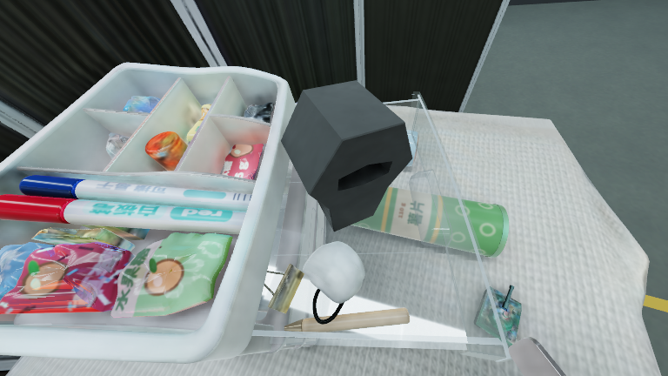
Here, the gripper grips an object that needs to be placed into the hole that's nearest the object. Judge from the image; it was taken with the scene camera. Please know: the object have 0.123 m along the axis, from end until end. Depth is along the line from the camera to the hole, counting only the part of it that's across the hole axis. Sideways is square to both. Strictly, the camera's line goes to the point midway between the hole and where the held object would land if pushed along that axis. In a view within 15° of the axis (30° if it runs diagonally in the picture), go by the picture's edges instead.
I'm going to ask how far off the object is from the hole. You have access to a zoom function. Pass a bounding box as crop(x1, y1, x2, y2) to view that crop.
crop(230, 56, 550, 376)
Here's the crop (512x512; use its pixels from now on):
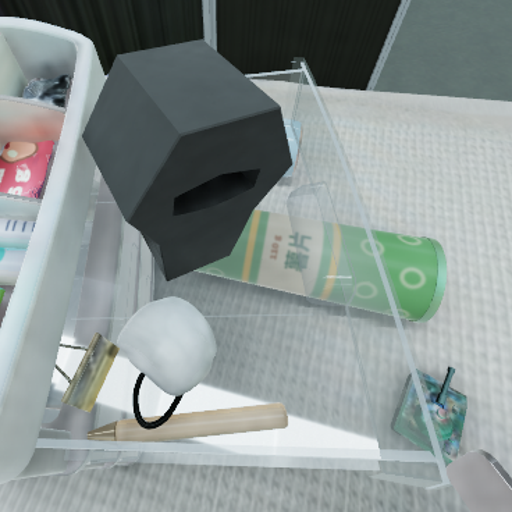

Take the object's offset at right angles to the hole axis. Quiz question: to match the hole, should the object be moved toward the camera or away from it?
Away from it

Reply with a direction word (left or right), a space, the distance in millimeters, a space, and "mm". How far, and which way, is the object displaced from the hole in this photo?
right 7 mm

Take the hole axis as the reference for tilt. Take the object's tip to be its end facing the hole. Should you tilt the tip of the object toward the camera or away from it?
toward

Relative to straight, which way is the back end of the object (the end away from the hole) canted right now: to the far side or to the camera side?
Camera side
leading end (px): [461, 457]
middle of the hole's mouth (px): [217, 191]
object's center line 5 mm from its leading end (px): [481, 484]
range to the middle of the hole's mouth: 14.4 cm
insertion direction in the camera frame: [-0.44, -0.70, 0.56]
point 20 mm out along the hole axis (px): [244, 226]
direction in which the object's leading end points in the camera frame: [-0.22, -0.62, 0.76]
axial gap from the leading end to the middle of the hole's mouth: 101 mm
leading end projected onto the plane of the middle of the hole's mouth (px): [223, 171]
